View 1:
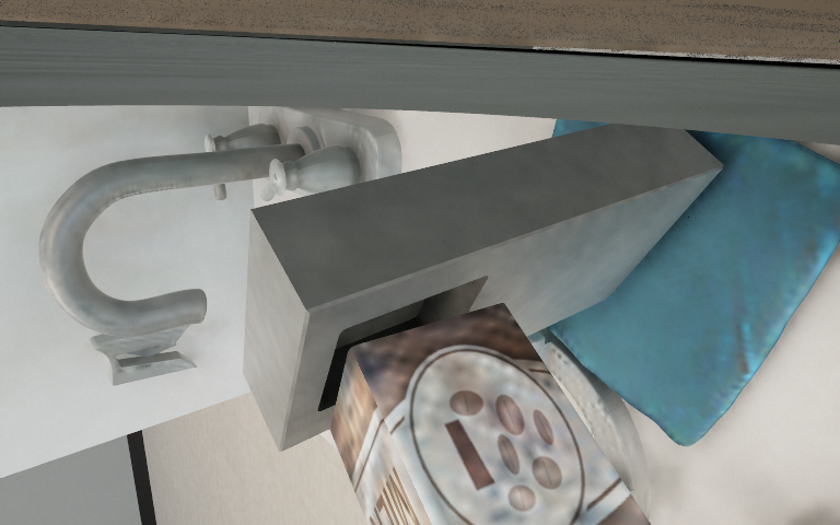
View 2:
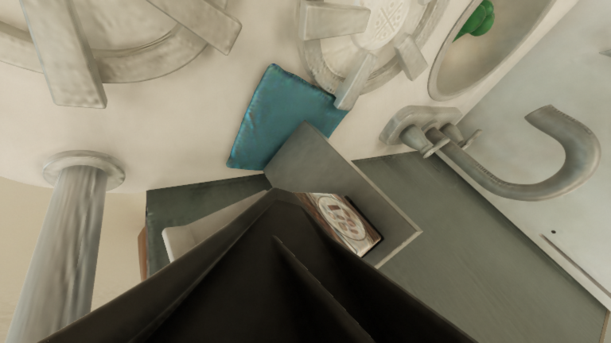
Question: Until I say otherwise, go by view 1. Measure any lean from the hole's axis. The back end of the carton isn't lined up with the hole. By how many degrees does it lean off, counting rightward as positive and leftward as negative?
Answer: -4°
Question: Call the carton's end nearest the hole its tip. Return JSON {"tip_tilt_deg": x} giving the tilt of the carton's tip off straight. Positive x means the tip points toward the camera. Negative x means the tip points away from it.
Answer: {"tip_tilt_deg": -6}
